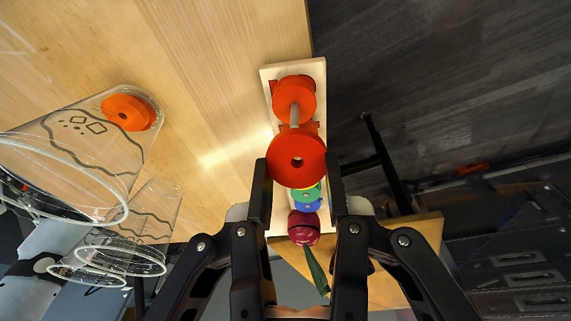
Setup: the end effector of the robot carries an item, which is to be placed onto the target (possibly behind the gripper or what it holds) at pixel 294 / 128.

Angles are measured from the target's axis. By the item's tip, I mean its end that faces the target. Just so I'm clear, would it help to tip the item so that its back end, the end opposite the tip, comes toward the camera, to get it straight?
No

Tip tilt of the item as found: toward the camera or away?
As found, the tip is tilted 15° away from the camera.

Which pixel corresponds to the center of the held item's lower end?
(297, 155)

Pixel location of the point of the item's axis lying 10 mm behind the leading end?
(296, 163)

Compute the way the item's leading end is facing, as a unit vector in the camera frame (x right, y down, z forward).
[0.09, -0.49, 0.87]

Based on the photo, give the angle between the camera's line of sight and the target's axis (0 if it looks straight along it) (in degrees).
36

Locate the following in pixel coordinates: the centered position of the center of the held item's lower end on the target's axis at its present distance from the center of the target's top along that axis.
(293, 155)

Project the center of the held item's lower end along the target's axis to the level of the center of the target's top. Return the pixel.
(297, 128)

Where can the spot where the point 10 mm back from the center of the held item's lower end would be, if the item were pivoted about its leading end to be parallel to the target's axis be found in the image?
(297, 167)
